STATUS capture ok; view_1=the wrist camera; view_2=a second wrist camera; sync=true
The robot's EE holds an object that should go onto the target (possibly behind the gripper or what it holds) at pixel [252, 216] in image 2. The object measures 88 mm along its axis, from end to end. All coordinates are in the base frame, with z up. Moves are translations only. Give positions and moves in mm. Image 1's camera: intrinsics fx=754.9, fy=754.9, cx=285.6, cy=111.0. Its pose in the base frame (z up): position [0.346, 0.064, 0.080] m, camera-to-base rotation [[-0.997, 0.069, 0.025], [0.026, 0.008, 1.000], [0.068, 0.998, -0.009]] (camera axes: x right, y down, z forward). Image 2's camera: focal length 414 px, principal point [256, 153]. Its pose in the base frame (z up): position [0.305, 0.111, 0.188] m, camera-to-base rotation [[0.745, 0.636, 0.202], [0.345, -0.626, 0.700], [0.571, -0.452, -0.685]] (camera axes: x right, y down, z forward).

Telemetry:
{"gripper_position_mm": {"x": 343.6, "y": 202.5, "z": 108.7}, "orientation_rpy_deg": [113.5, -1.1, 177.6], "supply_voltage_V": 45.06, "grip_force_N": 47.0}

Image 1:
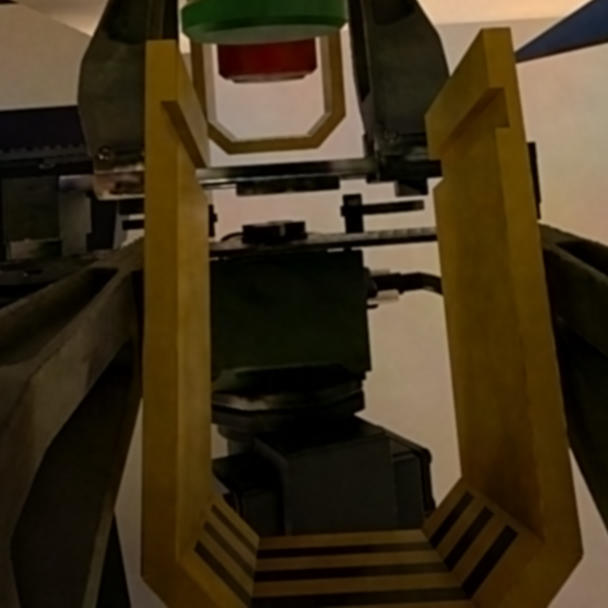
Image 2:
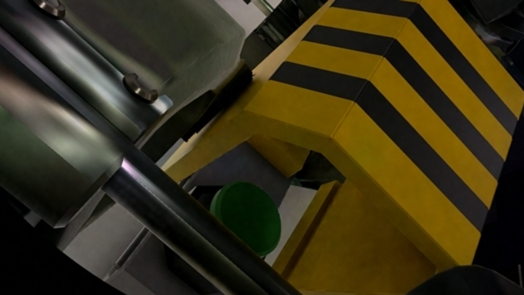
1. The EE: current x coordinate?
343.6
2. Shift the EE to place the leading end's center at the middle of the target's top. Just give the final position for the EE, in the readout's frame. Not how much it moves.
{"x": 353.8, "y": 202.5, "z": 98.7}
